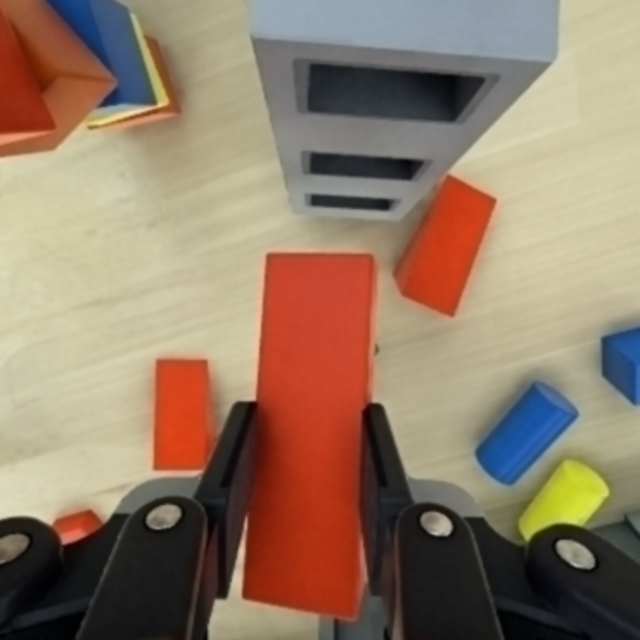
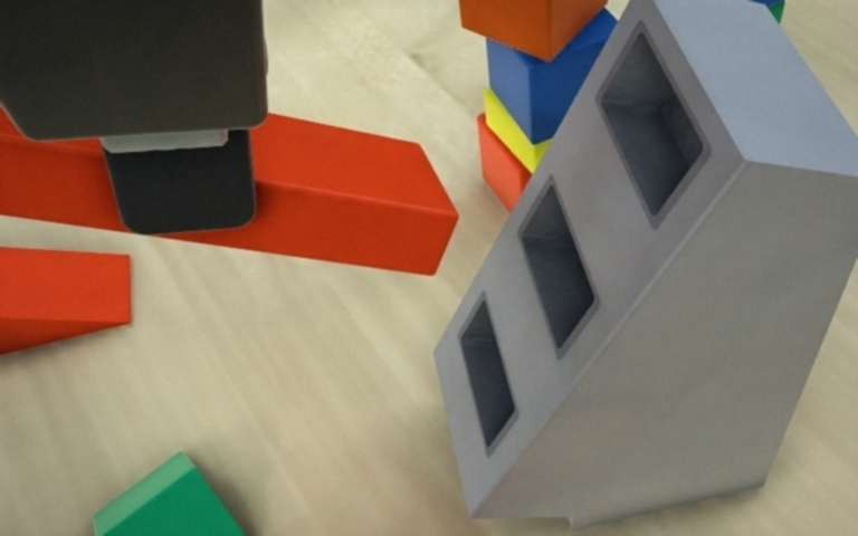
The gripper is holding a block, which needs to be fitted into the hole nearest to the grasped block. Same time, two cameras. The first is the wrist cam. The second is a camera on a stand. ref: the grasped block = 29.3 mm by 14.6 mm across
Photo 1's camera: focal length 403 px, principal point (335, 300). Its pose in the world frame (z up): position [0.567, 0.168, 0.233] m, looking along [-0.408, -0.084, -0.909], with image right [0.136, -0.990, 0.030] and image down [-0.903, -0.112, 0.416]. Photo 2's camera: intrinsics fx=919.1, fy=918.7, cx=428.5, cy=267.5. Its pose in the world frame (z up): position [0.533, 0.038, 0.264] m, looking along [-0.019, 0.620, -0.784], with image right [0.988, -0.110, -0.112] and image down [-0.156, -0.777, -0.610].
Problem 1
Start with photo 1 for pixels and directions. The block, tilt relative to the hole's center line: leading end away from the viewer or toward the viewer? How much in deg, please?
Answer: 4° away
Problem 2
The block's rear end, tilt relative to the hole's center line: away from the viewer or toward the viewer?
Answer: toward
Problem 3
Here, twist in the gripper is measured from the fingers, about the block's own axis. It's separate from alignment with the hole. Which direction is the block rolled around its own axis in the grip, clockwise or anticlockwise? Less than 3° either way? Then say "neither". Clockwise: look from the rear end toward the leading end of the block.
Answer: anticlockwise
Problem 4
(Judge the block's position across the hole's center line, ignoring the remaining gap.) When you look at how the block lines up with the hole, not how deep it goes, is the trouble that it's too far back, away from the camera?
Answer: No
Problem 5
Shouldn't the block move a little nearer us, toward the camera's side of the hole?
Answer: No
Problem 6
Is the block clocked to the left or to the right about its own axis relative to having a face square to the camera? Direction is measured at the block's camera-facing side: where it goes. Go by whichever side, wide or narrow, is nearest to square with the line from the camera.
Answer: left
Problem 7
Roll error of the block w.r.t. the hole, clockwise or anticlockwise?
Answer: anticlockwise
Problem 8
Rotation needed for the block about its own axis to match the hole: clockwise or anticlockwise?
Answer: clockwise
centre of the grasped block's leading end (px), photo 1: (324, 258)
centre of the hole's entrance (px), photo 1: (363, 167)
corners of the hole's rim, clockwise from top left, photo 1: (308, 152), (425, 160), (410, 180), (309, 173)
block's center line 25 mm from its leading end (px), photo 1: (318, 347)
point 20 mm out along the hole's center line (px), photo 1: (360, 236)
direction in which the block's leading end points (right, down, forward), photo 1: [0.05, -0.99, 0.10]
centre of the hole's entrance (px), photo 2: (555, 265)
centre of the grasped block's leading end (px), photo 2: (428, 207)
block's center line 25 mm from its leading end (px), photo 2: (309, 187)
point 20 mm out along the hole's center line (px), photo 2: (466, 257)
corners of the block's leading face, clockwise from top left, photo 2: (421, 142), (462, 215), (435, 279), (399, 200)
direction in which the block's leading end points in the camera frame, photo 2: [0.90, 0.13, 0.41]
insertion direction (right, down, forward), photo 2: [0.93, 0.08, 0.36]
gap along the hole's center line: 27.2 mm
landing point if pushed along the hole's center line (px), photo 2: (547, 220)
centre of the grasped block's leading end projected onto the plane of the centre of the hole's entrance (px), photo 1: (328, 161)
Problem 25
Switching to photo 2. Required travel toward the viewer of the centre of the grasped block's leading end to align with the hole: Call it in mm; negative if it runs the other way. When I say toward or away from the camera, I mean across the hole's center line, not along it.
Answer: 5.4
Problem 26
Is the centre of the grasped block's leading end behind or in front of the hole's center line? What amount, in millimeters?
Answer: 5.4 mm behind
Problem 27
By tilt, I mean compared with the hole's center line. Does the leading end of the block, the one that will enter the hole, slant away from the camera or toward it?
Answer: away
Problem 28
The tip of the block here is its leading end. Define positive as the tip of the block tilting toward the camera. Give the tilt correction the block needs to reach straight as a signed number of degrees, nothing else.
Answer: 3
